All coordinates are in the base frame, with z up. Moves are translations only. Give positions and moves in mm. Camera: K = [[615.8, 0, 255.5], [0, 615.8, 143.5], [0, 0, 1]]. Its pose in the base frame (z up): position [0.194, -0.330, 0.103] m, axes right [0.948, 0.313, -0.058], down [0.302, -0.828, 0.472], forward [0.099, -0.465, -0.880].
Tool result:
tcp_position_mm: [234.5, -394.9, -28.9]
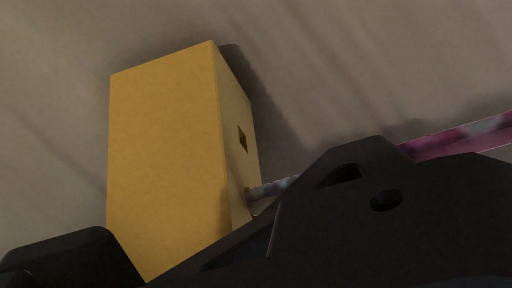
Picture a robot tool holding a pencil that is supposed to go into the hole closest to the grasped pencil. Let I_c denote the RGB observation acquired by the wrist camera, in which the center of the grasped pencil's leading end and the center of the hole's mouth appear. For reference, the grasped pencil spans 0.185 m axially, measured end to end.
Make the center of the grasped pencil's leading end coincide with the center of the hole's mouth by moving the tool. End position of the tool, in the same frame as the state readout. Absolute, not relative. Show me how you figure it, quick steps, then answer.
Now at [234.5, -394.9, -28.9]
Move by [0.8, -2.5, -4.1]
x: 234.5 + 0.8 = 235.3
y: -394.9 - 2.5 = -397.4
z: -28.9 - 4.1 = -33.0
So: [235.3, -397.4, -33.0]
